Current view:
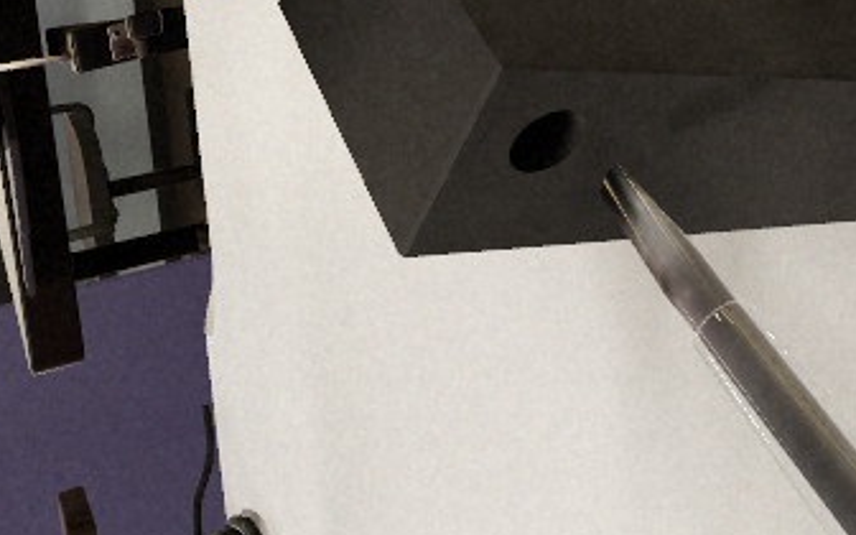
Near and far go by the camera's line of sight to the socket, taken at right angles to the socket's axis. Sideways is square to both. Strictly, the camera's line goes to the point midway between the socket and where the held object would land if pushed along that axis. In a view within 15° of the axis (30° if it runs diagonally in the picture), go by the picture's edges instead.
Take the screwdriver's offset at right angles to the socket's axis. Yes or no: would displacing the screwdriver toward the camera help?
Yes
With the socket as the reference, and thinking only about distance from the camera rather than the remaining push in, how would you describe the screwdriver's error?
Further from the camera than the target
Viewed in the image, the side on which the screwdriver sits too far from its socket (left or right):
Right
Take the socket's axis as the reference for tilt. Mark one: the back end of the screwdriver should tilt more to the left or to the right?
left
